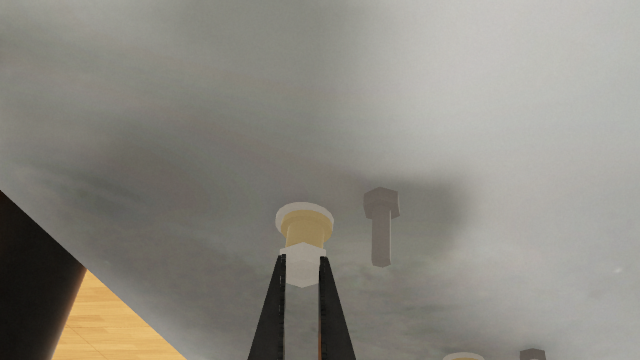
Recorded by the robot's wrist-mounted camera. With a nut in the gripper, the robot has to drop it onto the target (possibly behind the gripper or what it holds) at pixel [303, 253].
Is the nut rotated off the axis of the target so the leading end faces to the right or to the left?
left

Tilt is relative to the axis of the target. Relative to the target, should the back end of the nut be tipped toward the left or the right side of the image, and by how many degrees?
Toward the left side, 5 degrees

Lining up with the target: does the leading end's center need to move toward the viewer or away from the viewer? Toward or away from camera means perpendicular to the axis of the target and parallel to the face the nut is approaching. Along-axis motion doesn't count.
away

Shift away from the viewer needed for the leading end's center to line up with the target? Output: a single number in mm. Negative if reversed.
5

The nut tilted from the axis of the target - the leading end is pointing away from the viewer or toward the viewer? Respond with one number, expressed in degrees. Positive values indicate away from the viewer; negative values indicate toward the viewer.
2

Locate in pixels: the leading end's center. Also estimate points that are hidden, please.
(302, 256)

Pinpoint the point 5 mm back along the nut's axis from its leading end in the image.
(302, 274)

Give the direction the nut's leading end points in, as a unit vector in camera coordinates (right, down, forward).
[-0.01, -0.76, 0.65]

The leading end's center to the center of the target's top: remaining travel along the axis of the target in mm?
4 mm

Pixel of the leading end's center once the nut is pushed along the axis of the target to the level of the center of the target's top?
(304, 242)

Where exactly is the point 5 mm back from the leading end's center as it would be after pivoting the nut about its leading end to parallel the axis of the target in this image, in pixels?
(300, 274)
